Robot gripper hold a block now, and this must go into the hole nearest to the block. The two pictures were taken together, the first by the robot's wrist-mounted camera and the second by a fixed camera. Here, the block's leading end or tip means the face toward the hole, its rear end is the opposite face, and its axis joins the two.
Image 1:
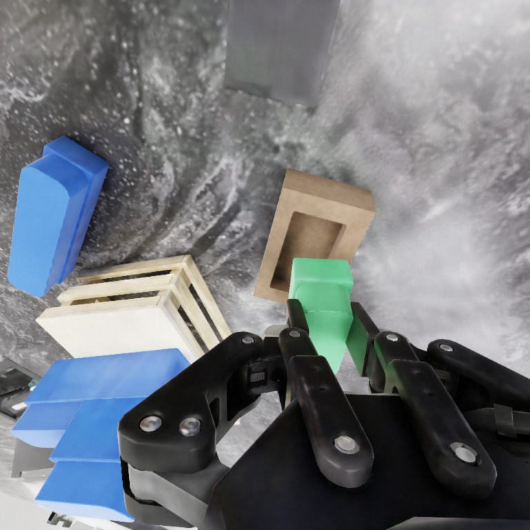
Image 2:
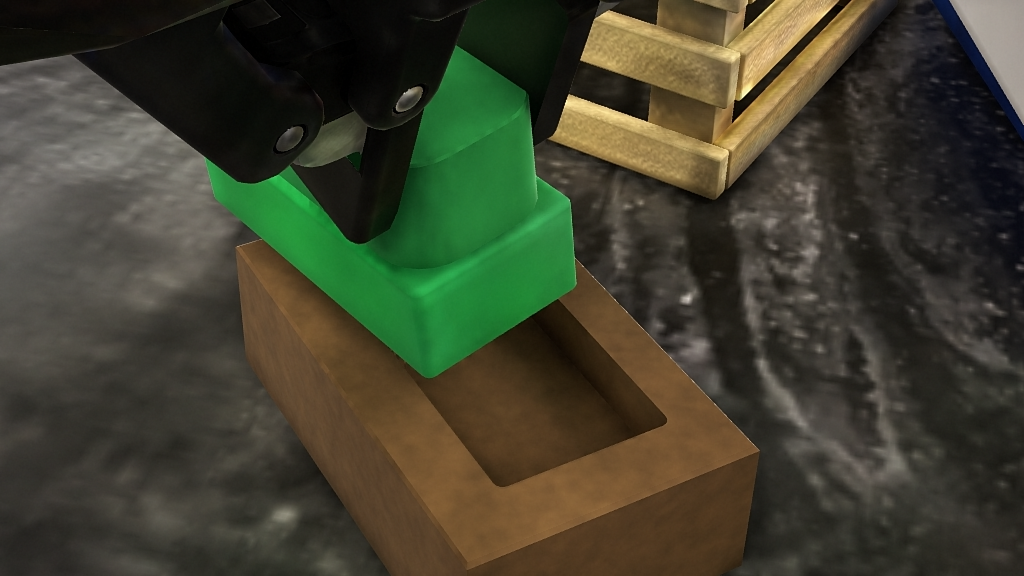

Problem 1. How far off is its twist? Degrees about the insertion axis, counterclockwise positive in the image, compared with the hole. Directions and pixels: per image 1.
+10.0
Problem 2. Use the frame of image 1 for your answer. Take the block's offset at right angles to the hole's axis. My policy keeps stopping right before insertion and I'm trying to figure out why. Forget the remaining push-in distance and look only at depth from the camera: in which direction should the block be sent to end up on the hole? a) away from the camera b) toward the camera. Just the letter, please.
b
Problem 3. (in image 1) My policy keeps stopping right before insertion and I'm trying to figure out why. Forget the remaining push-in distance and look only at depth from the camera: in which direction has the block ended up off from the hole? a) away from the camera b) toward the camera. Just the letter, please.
a
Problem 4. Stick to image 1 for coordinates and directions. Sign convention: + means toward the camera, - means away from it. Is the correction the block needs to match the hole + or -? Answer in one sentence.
The correction is +.
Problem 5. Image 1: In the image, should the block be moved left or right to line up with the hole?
Left
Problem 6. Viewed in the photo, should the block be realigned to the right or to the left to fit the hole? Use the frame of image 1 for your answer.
Left
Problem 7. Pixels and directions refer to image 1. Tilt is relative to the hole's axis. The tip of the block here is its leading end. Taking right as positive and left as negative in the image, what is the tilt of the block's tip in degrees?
-7.0°
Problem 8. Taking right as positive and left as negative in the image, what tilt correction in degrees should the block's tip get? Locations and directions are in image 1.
7.0°
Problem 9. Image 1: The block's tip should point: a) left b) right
b
